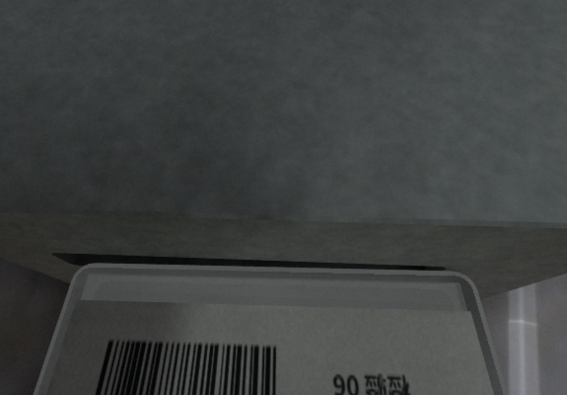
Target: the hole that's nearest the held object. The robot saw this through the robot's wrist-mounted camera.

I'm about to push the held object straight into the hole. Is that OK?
No. Tilt the held object's rear end 5 deg away from the viewer, pivoting on its leading end. Shift the held object 5.6 mm to the left and 0.8 mm away from the viewer. Then slide it straight in.

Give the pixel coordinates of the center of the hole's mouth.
(243, 265)

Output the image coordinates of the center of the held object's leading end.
(269, 270)

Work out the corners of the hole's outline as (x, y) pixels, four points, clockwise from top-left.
(47, 252), (449, 266), (428, 278), (73, 265)

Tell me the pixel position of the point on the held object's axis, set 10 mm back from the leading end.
(267, 320)

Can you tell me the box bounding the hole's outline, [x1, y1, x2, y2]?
[47, 252, 449, 278]

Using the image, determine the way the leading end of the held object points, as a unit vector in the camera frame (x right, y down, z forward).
[0.04, -0.85, 0.52]

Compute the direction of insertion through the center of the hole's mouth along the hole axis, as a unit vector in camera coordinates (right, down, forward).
[0.05, -0.90, 0.44]

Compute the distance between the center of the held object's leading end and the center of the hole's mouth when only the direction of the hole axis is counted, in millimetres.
0.9 mm

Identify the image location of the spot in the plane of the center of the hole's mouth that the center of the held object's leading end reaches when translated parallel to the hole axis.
(269, 266)
